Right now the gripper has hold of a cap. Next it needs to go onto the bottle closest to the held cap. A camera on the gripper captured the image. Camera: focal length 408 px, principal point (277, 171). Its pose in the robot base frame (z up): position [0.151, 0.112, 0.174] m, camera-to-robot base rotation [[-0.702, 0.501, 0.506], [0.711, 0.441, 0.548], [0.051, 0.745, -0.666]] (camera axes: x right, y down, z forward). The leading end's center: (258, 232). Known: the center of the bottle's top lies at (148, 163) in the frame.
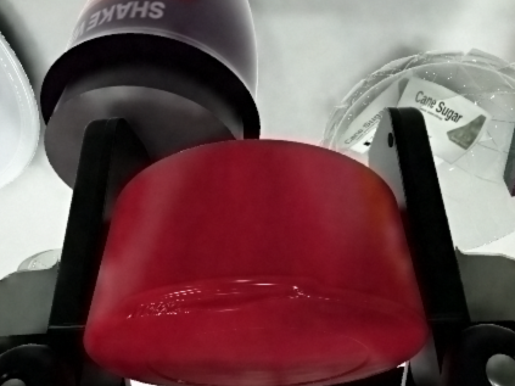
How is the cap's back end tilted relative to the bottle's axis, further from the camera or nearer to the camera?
further
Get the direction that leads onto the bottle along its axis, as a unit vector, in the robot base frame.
[0.00, 0.00, -1.00]
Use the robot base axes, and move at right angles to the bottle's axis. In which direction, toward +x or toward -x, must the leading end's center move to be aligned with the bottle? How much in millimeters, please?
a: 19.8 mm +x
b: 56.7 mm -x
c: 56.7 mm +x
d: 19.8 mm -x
a
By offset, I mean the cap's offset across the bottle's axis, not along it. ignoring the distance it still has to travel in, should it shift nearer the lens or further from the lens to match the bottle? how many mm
further from the lens, 8.8 mm
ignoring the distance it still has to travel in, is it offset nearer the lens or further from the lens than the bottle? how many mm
nearer the lens, 8.8 mm
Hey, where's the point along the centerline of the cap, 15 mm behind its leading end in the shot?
(259, 314)
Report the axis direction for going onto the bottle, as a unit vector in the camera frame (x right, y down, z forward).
[-0.05, -0.74, 0.67]
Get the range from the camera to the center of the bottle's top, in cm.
9.5 cm
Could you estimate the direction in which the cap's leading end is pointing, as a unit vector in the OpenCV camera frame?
[-0.04, -0.78, 0.63]
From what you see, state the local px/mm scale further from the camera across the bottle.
3.0
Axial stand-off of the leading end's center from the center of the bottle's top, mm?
21.8 mm
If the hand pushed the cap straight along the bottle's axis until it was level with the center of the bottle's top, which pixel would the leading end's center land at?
(256, 147)
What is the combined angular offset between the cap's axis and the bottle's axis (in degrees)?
3
